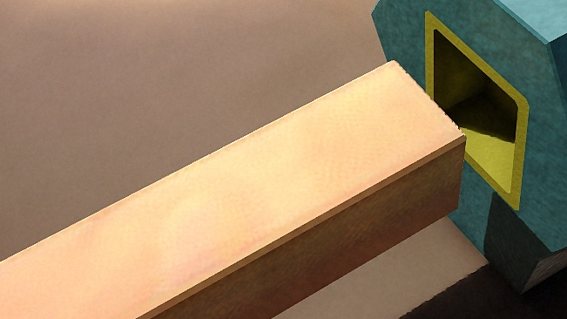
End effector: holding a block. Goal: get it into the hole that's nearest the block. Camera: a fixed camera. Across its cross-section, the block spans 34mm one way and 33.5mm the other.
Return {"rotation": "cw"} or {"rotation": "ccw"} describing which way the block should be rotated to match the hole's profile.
{"rotation": "ccw"}
